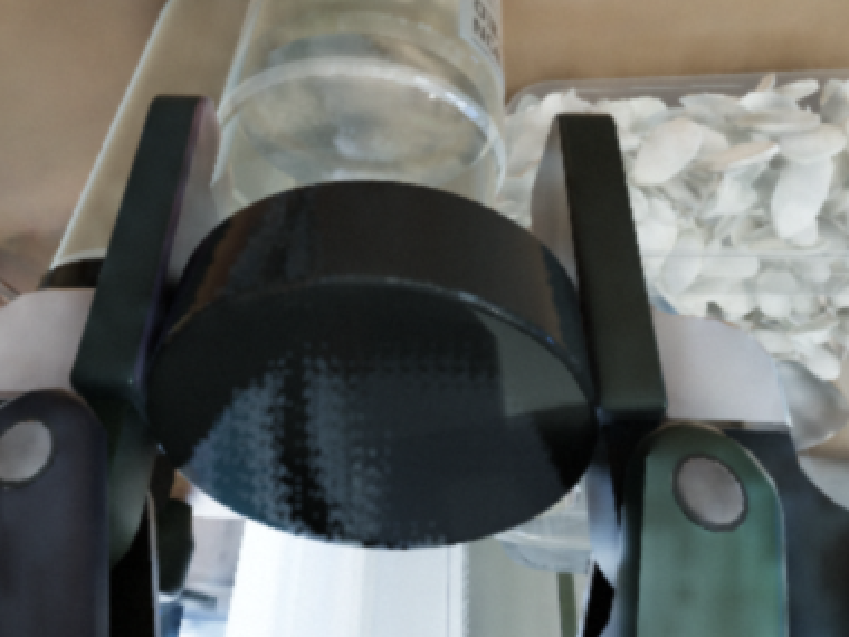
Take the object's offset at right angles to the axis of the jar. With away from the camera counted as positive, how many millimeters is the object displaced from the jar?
-8.5 mm
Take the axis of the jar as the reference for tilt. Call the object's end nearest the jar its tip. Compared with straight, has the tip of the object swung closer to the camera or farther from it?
farther
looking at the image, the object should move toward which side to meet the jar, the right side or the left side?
the left side
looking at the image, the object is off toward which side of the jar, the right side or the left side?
the right side
